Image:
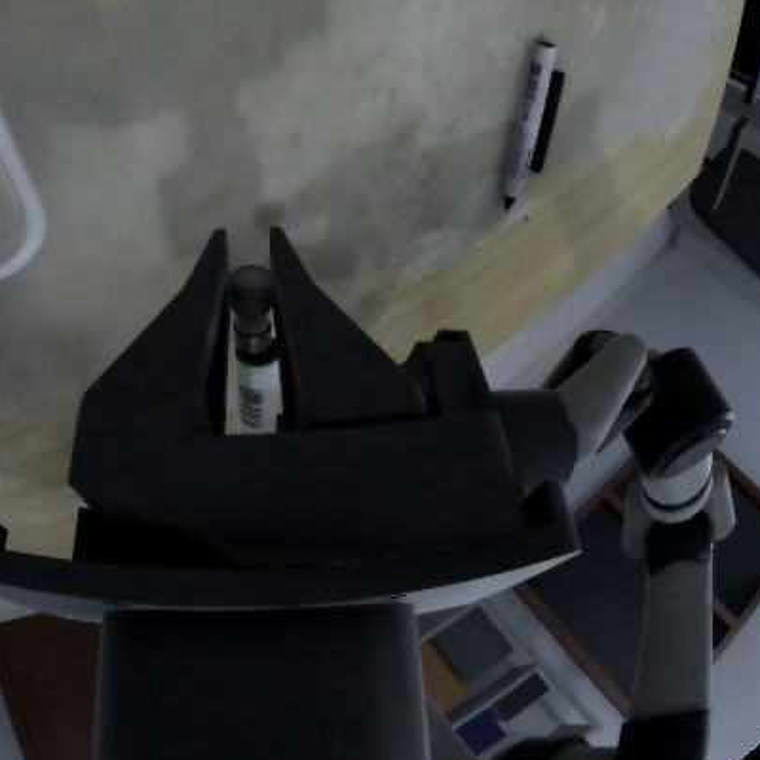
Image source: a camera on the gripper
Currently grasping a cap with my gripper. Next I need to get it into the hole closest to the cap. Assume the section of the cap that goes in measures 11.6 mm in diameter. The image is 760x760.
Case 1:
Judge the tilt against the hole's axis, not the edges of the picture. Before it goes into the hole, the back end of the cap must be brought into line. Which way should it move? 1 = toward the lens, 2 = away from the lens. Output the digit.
1
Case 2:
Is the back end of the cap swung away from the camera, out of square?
Yes
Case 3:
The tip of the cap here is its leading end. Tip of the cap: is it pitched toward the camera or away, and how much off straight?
Toward, 8.9°
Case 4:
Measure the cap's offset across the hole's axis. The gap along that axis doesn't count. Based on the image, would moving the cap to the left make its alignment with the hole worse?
Yes
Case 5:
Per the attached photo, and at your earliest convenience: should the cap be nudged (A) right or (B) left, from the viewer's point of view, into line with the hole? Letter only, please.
A
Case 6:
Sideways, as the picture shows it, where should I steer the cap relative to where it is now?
Further right
